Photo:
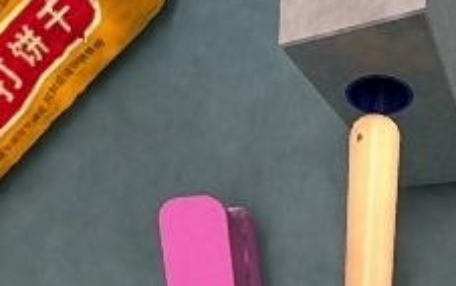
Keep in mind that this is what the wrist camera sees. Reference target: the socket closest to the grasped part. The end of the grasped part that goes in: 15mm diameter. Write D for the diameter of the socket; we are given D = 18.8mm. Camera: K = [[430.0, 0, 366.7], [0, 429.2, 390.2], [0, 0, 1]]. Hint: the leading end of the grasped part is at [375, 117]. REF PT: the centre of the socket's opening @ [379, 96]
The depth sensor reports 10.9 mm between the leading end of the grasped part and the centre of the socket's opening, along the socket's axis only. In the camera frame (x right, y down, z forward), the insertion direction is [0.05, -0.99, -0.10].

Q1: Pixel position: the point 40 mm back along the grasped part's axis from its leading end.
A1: [369, 257]
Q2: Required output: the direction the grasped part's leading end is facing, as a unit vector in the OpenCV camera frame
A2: [0.05, -0.97, -0.23]
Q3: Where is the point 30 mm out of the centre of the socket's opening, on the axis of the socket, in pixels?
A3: [374, 194]
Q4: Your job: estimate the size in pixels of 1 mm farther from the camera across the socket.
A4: 1.8
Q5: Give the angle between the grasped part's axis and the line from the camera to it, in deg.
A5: 70.6°
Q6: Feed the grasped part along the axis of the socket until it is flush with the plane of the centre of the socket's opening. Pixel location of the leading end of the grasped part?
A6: [377, 78]
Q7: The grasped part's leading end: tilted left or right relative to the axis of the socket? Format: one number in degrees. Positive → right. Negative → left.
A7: -0.3
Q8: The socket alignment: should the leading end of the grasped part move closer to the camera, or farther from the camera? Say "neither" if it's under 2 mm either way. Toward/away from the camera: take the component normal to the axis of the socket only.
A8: farther
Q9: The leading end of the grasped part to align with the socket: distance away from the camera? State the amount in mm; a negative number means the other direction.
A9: +9
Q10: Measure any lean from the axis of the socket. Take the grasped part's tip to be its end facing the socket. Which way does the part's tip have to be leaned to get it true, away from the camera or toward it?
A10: Away
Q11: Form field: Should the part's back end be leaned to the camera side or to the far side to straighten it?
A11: The back end should be leaned 7.4° to the camera side.
